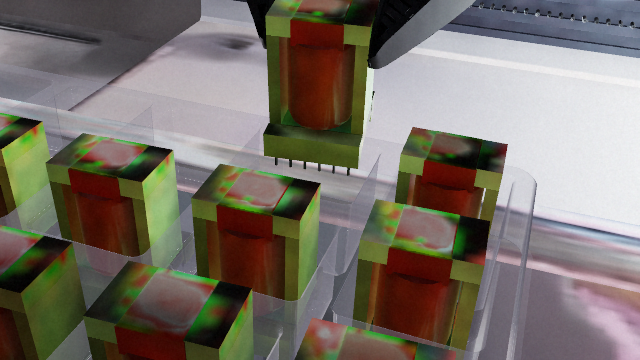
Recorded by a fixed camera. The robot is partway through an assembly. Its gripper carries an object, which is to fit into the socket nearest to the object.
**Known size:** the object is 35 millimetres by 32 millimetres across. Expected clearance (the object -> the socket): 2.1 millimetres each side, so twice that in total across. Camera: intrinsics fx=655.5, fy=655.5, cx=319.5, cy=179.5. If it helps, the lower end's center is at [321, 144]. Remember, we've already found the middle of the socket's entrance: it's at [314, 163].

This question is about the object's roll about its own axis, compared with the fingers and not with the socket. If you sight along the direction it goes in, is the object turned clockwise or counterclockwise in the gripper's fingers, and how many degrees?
Counterclockwise, 7 degrees

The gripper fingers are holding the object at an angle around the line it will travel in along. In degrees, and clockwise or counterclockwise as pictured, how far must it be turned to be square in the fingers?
7 degrees, clockwise

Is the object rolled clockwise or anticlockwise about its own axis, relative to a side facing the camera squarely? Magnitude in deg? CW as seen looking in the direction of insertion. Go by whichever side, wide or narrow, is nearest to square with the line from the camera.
Clockwise, 11°

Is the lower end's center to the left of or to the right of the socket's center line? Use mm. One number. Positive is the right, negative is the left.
2

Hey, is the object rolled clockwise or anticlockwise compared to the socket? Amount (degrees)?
Anticlockwise, 8°

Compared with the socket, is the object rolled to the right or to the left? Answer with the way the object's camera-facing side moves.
Right

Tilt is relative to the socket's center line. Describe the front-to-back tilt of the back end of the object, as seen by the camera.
Leaning toward the camera

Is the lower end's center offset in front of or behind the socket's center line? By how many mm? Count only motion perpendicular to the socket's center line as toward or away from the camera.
Behind, 4 mm

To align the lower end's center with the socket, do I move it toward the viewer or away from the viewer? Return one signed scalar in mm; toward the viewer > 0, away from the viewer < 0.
4
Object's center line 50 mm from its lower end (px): [323, 13]
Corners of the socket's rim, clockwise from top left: [283, 128], [383, 148], [352, 205], [238, 179]
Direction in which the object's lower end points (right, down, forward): [-0.02, 0.78, 0.63]
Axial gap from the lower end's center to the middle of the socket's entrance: 6 mm
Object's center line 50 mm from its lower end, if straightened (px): [327, 7]
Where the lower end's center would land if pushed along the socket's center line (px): [320, 157]
